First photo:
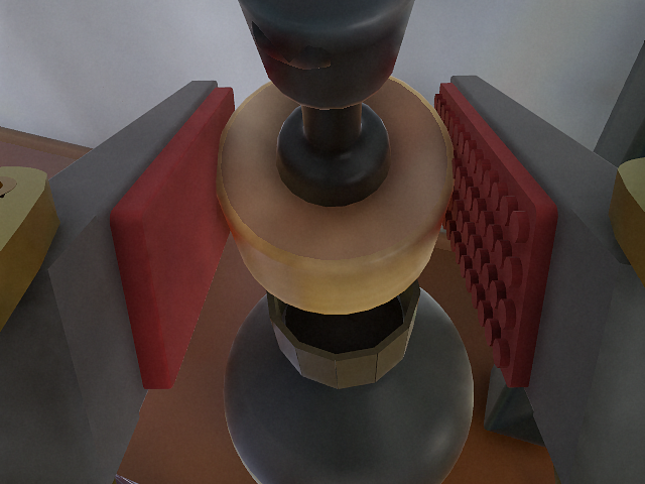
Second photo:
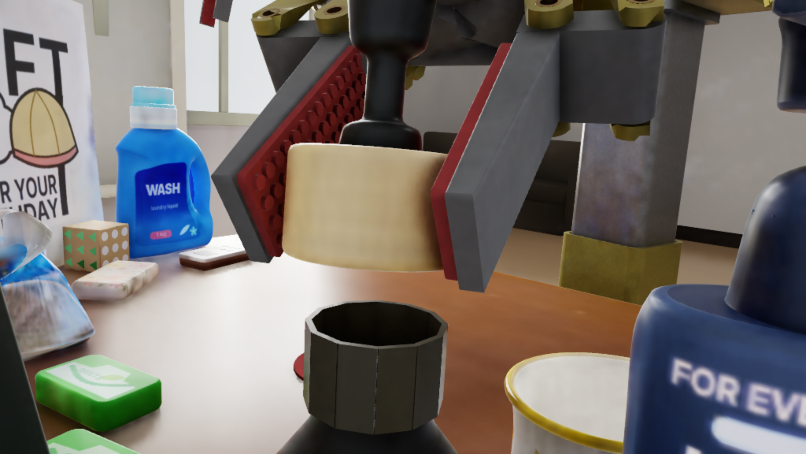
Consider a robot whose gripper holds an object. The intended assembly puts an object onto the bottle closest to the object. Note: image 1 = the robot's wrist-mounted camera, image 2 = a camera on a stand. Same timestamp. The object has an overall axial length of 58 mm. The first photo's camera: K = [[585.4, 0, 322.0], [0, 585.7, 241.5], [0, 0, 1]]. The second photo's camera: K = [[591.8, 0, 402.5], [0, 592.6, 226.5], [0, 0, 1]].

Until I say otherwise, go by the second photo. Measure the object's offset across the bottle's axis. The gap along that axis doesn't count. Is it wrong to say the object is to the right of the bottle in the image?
Yes
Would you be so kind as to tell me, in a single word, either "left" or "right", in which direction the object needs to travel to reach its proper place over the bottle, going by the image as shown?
right
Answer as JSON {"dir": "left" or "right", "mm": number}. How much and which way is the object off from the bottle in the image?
{"dir": "left", "mm": 2}
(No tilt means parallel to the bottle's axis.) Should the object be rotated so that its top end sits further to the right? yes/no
no
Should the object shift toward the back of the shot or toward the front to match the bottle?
Toward the back
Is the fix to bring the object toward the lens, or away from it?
Away from the lens, 6 mm.
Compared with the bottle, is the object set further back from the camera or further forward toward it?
Further forward
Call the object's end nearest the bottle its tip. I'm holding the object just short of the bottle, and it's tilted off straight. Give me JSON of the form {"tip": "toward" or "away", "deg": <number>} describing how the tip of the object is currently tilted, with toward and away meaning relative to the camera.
{"tip": "toward", "deg": 6}
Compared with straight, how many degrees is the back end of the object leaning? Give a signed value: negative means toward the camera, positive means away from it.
+6°
